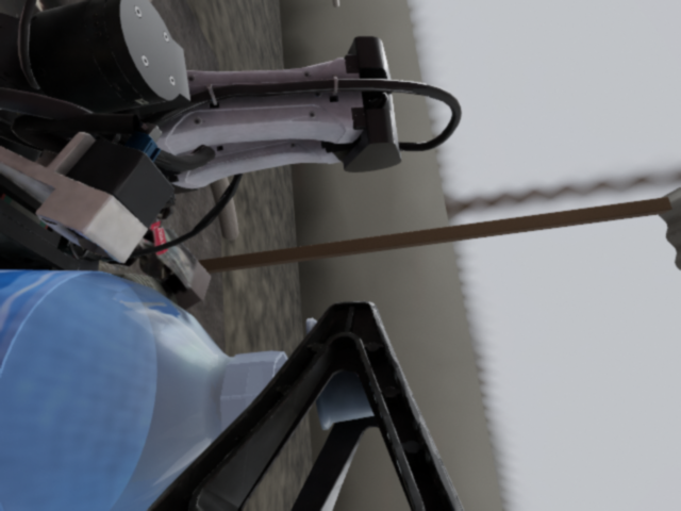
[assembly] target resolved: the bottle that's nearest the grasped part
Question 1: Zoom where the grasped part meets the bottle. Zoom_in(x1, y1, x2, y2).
zoom_in(150, 270, 380, 500)
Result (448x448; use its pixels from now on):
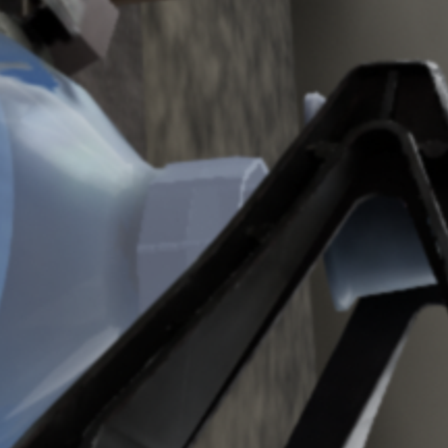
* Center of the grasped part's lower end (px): (322, 199)
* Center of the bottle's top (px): (263, 240)
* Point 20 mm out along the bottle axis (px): (378, 229)
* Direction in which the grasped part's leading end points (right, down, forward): [-0.99, 0.16, -0.03]
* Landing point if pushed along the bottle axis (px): (249, 206)
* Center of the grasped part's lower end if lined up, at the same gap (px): (333, 233)

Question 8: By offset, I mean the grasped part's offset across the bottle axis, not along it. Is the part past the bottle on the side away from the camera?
No

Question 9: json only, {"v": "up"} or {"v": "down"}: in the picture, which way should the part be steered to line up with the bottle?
{"v": "down"}

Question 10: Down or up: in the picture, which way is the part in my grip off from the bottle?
up

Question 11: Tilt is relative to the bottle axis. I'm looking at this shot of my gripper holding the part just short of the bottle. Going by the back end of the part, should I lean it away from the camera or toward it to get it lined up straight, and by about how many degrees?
Toward the camera, 6°

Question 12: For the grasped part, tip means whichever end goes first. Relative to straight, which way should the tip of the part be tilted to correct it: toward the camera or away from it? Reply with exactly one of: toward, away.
away

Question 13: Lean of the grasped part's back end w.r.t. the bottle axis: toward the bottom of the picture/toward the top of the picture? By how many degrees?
Up, 4°

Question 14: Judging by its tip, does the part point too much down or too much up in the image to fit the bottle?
down
